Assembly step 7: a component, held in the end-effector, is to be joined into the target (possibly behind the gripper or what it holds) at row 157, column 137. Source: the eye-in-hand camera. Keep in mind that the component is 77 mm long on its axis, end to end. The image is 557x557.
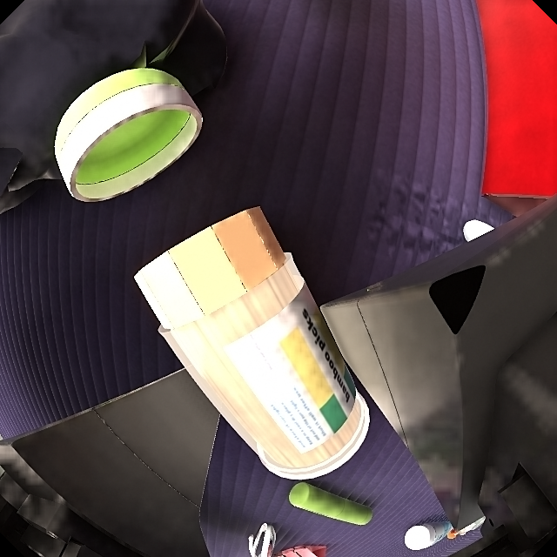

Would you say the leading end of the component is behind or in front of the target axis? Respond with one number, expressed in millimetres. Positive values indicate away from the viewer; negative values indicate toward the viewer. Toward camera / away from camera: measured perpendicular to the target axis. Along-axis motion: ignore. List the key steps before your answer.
Leading end at (196, 241), target at (137, 157)
Gap along the axis ≈ 31.9 mm
Pushed straight in, it lands at (143, 151)
Its miss has a component of 2.4 px toward the viewer
Scale that way ≈ 1.43 px/mm
Offset = 2.4 / 1.43 = 1.7 mm
Final answer: -1.7

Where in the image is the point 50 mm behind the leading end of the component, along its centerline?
(279, 381)

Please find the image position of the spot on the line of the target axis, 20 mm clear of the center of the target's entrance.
(168, 211)

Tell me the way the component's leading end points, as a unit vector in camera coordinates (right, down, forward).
[-0.46, -0.86, -0.21]

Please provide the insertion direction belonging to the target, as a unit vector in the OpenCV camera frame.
[-0.51, -0.83, -0.22]

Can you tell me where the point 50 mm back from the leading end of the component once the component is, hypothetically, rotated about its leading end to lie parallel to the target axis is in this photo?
(287, 376)
